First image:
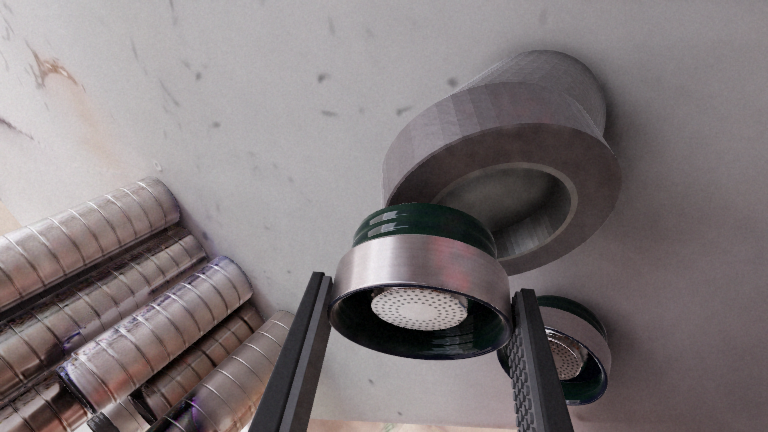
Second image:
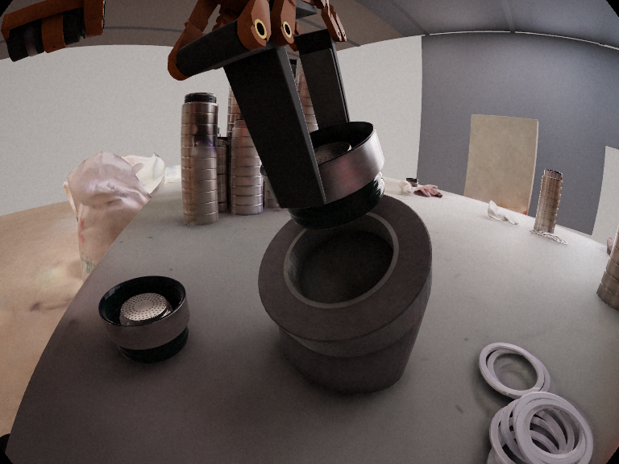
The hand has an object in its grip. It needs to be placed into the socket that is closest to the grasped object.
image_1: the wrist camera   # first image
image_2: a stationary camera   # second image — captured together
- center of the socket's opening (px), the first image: (497, 219)
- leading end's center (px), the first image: (423, 246)
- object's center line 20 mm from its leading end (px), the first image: (420, 288)
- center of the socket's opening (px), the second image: (338, 252)
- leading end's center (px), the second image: (337, 199)
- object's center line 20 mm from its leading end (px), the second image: (325, 170)
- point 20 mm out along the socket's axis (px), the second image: (326, 229)
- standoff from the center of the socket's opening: 10 mm
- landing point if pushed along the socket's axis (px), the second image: (341, 210)
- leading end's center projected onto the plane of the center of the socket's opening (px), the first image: (420, 229)
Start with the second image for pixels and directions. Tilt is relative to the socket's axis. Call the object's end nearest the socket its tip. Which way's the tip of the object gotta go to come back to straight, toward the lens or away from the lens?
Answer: Away
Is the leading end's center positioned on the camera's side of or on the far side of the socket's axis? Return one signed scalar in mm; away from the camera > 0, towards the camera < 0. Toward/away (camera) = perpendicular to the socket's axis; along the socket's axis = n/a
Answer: 32
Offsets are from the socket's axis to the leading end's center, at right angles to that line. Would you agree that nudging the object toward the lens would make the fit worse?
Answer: No
